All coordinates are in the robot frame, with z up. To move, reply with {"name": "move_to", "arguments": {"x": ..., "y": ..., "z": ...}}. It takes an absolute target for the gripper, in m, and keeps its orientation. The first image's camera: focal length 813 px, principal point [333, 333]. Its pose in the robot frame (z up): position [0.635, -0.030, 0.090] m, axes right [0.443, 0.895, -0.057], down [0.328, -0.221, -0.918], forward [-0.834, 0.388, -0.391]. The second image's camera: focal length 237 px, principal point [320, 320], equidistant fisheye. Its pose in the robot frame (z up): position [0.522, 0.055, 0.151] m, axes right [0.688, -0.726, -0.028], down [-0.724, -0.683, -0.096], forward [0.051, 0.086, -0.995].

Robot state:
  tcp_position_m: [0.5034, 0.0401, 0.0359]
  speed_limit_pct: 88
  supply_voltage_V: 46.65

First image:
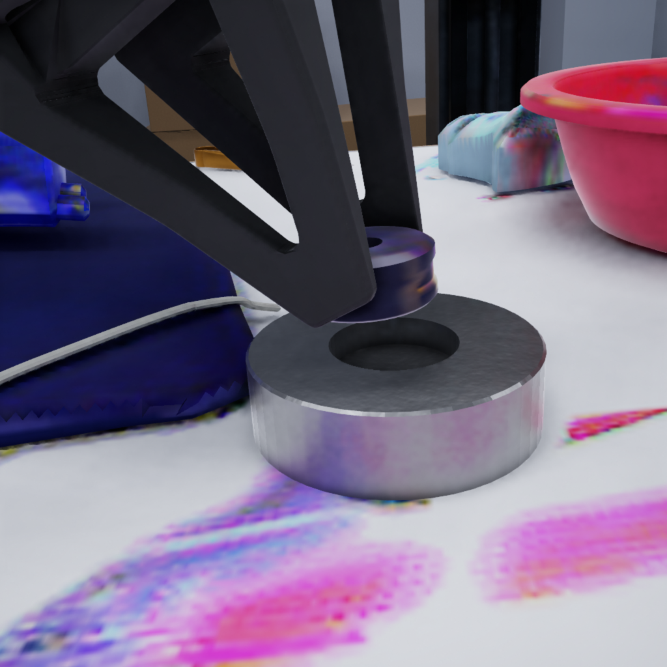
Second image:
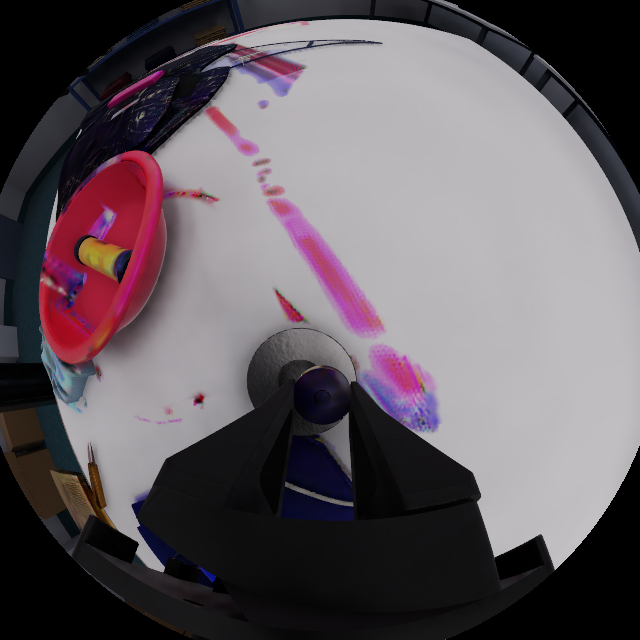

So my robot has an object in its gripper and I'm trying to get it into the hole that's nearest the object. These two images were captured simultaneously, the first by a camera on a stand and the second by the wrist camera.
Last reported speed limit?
88%
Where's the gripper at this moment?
[0.5034, 0.0401, 0.0359]
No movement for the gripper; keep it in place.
{"name": "move_to", "arguments": {"x": 0.5034, "y": 0.0401, "z": 0.0359}}
